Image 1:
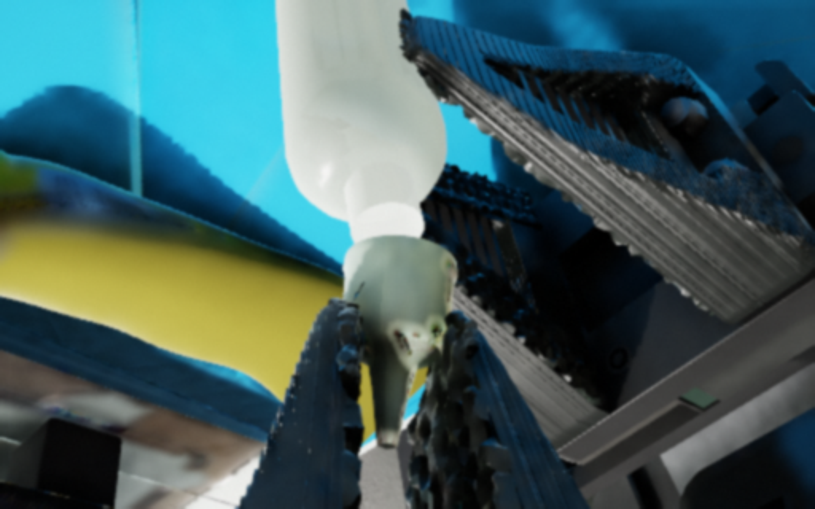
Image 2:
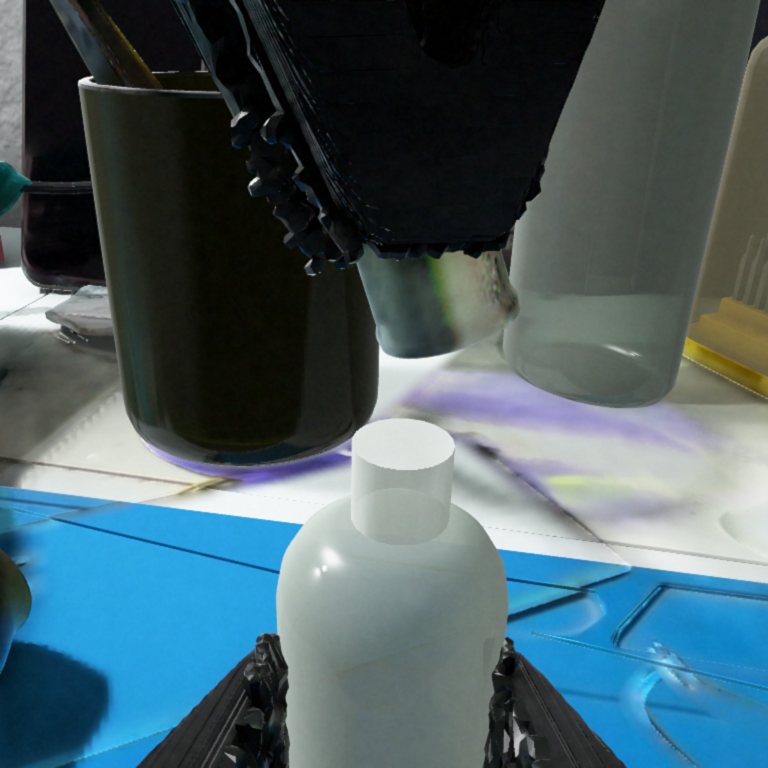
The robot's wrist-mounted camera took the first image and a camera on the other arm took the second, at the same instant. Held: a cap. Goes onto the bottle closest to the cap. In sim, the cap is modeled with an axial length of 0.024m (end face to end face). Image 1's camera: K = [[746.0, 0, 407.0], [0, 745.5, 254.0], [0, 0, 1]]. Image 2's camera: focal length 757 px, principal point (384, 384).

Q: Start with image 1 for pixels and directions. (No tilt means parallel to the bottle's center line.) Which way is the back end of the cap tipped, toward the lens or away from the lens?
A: Away from the lens
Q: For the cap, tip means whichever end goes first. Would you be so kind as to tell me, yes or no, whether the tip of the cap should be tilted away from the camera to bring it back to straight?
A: Yes
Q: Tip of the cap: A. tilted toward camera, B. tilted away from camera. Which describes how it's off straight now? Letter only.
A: A
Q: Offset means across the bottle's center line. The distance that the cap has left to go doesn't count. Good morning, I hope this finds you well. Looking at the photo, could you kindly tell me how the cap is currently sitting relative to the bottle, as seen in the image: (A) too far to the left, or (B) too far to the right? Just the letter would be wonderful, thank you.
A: B
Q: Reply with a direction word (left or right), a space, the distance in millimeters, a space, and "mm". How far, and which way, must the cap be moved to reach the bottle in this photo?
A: left 1 mm
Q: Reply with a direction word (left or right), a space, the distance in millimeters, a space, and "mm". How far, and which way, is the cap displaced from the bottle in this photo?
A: right 1 mm
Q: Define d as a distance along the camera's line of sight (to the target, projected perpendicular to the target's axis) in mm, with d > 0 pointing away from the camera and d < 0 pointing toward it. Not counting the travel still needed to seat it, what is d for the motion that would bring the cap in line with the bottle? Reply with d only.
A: 5
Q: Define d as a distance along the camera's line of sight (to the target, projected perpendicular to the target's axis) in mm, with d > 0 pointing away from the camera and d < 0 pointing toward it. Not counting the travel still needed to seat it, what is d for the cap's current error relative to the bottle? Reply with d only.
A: -5
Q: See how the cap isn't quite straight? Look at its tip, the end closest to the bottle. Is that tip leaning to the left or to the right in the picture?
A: Right
